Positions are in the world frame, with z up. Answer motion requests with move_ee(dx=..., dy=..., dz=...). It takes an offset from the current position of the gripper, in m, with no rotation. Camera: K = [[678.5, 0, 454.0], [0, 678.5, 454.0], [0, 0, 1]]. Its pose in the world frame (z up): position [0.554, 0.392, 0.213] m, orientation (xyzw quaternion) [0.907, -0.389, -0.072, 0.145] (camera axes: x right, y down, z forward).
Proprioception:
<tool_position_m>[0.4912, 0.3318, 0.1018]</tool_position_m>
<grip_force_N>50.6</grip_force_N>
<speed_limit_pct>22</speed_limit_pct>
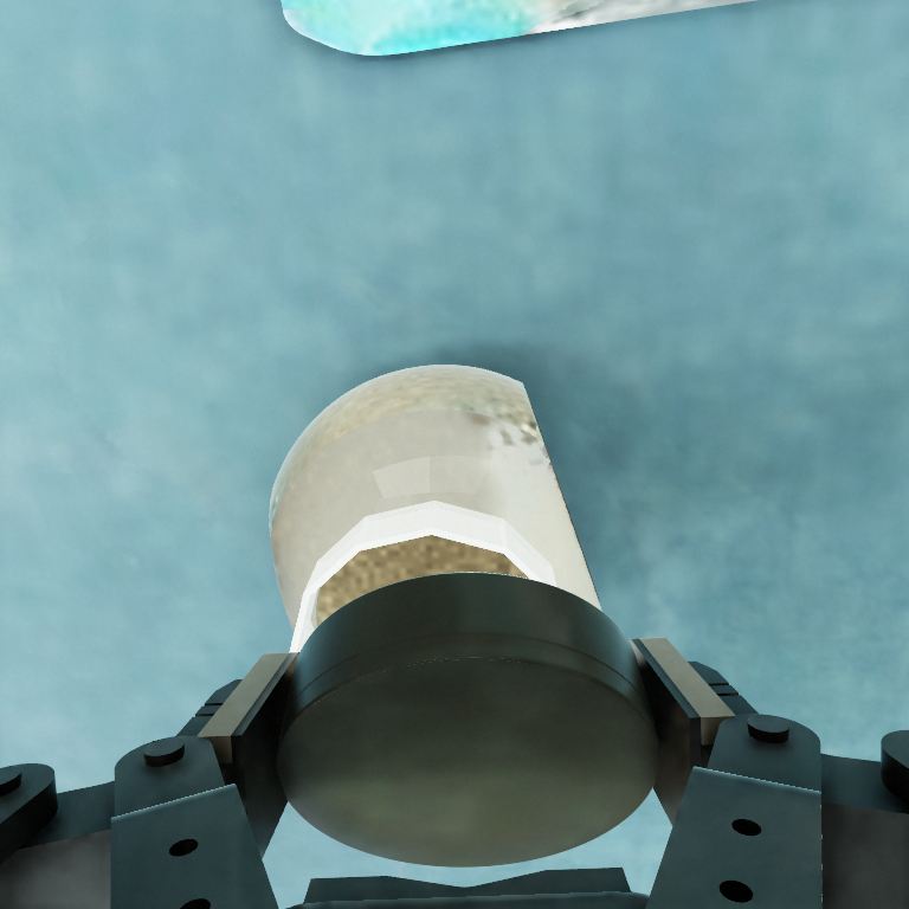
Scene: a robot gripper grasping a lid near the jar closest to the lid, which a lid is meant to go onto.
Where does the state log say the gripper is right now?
[0.4912, 0.3318, 0.1018]
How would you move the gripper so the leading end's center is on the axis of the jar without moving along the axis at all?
move_ee(dx=-0.0048, dy=0.0052, dz=0.0000)
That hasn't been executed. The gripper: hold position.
move_ee(dx=0.0000, dy=0.0000, dz=0.0000)
